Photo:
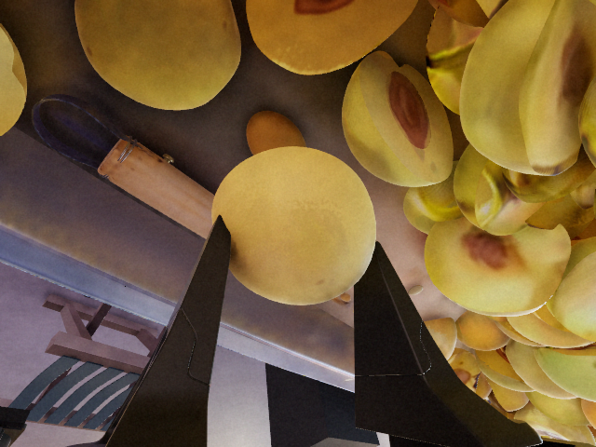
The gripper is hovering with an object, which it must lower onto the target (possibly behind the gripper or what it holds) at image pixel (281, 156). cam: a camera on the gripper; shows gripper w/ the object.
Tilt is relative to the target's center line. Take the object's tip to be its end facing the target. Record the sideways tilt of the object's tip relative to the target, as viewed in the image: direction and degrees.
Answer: Left, 4°
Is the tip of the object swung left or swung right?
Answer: It's swung left.
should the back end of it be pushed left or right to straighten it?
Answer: left
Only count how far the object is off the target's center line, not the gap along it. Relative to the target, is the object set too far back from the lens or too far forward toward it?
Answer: Too far back from the lens, 2.3 mm.
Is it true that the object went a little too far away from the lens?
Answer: Yes
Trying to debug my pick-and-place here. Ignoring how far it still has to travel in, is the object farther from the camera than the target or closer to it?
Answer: Farther
